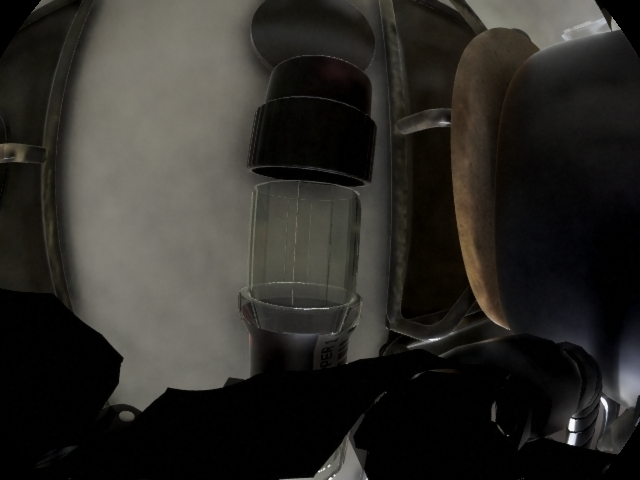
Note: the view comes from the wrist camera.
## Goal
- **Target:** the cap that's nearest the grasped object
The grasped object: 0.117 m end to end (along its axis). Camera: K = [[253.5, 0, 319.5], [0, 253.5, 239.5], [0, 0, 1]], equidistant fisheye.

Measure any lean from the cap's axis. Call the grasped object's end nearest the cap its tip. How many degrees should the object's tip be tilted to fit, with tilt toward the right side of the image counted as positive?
3°

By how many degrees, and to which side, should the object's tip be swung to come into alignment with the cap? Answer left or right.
3 degrees, right

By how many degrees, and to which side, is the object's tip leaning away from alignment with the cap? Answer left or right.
3 degrees, left

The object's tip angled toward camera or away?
away
